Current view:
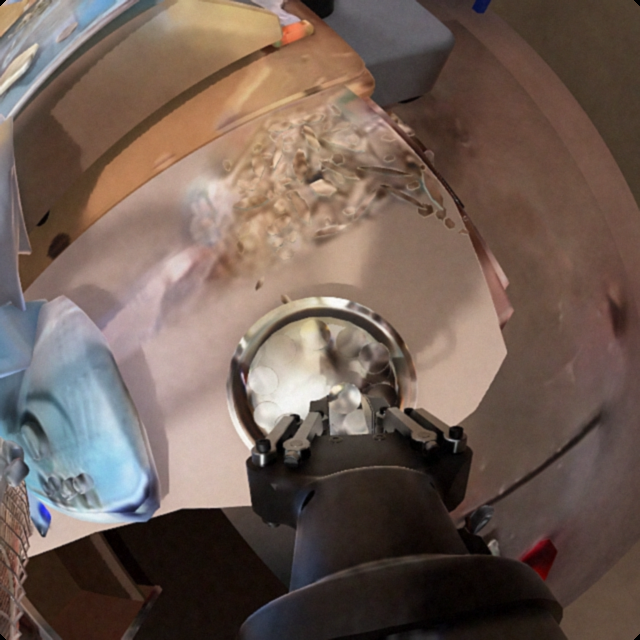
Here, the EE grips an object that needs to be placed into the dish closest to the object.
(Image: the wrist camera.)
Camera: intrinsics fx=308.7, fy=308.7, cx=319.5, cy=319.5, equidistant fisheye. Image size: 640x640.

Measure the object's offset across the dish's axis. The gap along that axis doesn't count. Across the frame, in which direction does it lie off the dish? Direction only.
right

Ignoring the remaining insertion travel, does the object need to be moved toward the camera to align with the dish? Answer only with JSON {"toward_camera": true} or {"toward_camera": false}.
{"toward_camera": true}

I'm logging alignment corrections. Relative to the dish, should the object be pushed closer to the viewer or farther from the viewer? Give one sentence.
It should be pushed closer to the viewer.
